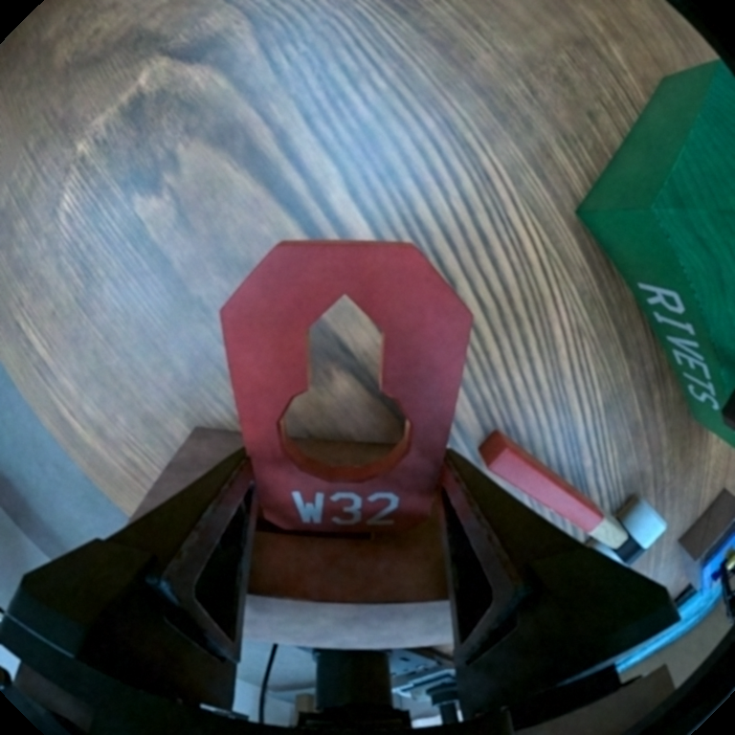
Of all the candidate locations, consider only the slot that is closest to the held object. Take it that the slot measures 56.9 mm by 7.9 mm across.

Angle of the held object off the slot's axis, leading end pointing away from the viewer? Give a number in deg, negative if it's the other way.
+9
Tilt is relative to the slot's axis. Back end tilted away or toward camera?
toward
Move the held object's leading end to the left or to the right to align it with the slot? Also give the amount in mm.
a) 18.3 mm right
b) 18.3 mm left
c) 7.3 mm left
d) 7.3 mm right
b
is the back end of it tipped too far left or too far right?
left
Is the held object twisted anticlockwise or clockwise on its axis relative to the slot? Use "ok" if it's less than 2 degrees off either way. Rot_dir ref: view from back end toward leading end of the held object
ok
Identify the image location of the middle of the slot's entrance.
(295, 527)
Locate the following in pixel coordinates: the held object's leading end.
(346, 524)
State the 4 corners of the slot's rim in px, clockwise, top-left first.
(224, 511), (372, 524), (374, 540), (218, 525)
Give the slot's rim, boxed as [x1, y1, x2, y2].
[218, 511, 374, 540]
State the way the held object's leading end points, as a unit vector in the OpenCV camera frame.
[-0.03, 0.87, 0.49]
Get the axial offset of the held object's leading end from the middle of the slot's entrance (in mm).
3.6 mm
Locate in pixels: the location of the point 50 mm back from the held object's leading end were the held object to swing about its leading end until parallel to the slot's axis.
(357, 400)
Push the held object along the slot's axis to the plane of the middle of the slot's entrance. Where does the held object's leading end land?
(345, 530)
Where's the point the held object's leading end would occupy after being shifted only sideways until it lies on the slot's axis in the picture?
(295, 521)
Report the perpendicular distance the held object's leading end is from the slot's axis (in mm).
18.3 mm
